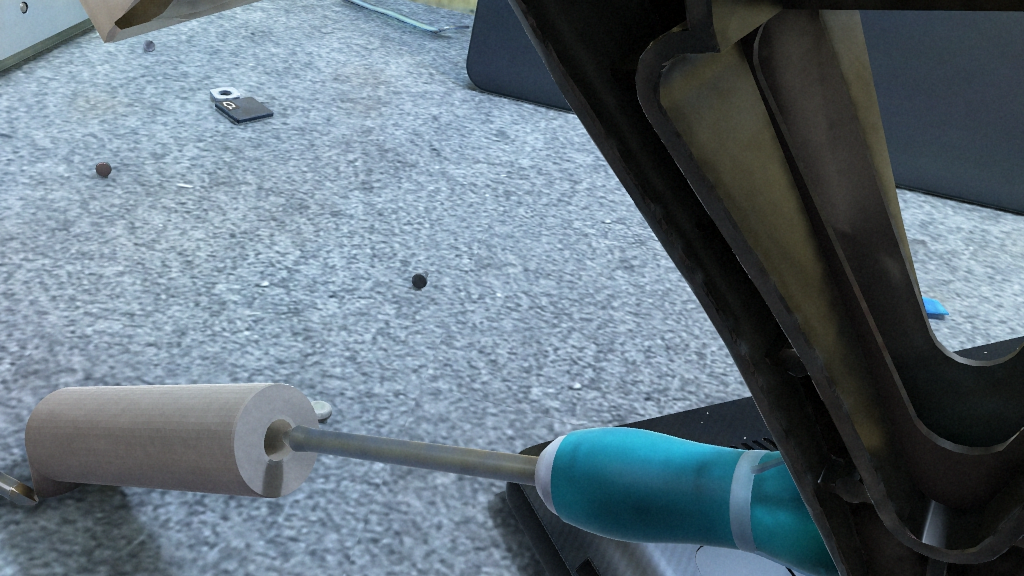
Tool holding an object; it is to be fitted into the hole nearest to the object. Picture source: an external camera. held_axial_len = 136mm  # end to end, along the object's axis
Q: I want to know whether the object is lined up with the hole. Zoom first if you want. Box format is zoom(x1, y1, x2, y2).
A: zoom(210, 290, 410, 490)
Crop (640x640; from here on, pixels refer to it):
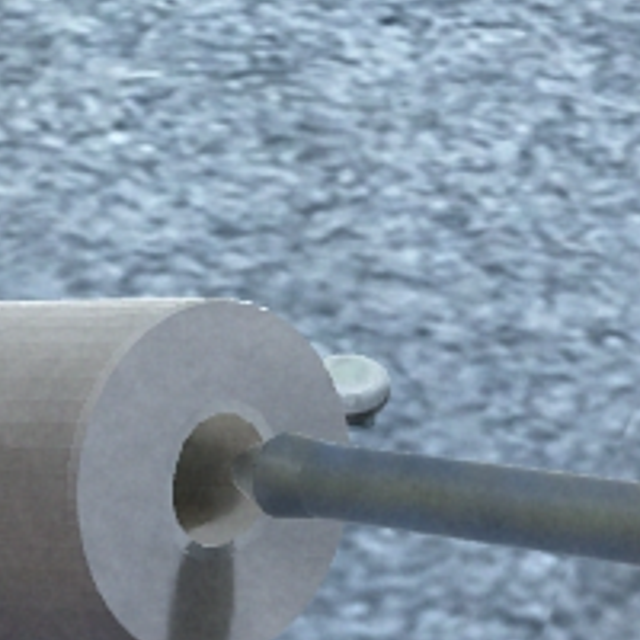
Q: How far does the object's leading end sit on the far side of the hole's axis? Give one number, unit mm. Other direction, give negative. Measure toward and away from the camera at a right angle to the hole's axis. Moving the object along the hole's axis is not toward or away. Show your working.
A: Leading end at [245, 470], hole at [221, 480]
Gap along the axis ≈ 2.1 mm
Pushed straight in, it lands at [216, 469]
Its miss has a component of 5.9 px toward the camera
Scale that way ≈ 14.73 px/mm
Offset = 5.9 / 14.73 = 0.4 mm
Answer: -0.4
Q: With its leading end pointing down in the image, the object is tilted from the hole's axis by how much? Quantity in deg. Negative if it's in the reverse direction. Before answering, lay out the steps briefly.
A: Leading end at [245, 470]
20 mm back along its center line: [534, 503]
If it were straight, that would be at [539, 478]
The difference has a component of 25.5 px down in the image
At about 21.41 px/mm, that's 25.5 / 21.41 = 1.2 mm
Its back end leans asin(1.2 / 20) = 3° that way, so its leading end points up in the image
Answer: -3
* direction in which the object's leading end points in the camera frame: [-0.83, 0.01, 0.56]
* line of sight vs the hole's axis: 42°
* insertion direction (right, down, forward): [-0.84, 0.07, 0.54]
